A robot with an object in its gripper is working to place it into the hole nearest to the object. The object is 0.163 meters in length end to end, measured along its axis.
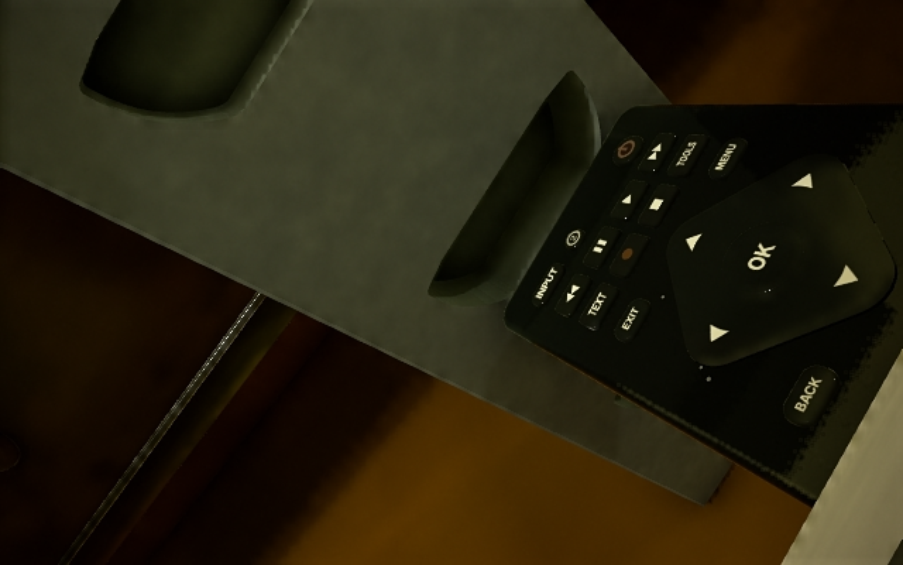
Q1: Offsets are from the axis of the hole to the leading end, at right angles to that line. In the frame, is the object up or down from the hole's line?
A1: It's down from the line in the frame.
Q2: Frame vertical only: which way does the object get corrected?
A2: Toward the top
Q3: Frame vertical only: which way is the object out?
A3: Toward the bottom
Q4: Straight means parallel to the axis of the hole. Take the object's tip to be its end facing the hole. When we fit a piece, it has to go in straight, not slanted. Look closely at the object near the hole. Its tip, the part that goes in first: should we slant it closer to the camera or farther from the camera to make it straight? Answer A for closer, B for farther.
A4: A
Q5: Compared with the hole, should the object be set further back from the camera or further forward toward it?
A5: Further forward
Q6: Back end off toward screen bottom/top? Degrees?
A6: Toward screen top, 4.4°
